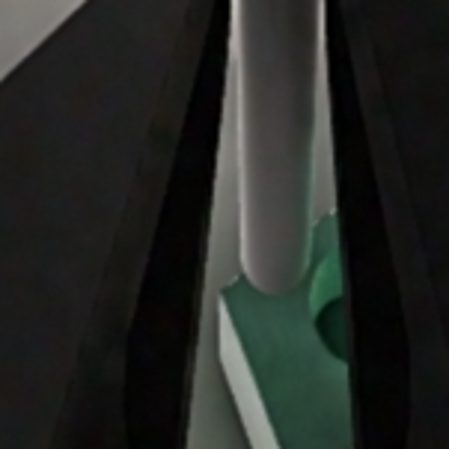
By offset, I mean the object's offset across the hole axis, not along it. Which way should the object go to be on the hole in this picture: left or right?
right

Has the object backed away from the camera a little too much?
No
